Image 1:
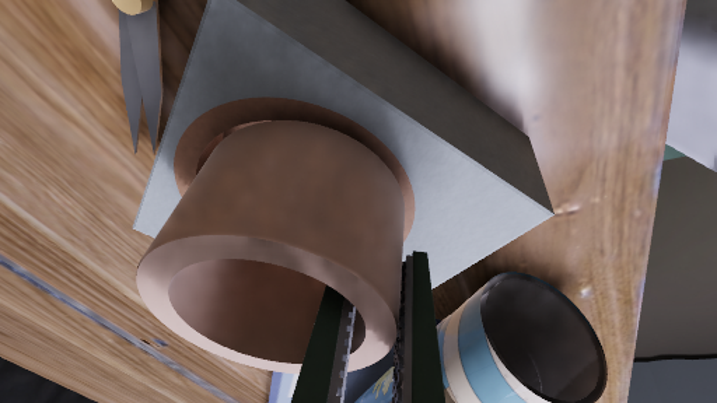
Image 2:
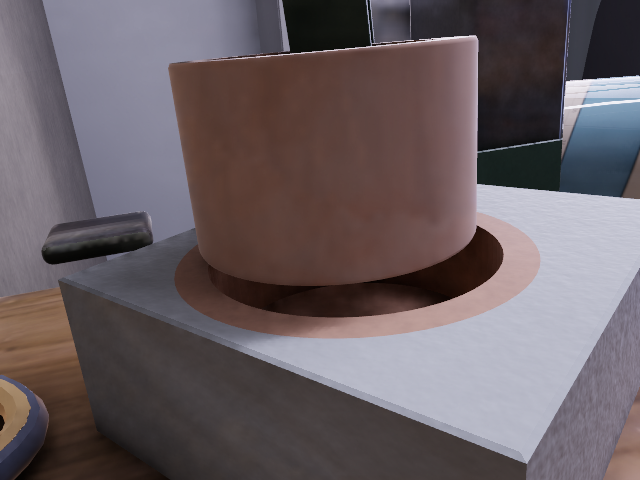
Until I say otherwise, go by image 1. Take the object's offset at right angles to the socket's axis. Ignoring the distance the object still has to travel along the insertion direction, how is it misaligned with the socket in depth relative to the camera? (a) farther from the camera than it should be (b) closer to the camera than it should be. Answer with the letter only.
b

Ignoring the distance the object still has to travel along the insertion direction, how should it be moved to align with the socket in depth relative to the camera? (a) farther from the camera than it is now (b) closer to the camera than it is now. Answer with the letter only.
a

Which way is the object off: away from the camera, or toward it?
toward

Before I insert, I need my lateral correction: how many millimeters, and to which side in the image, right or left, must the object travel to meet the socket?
4.0 mm, left
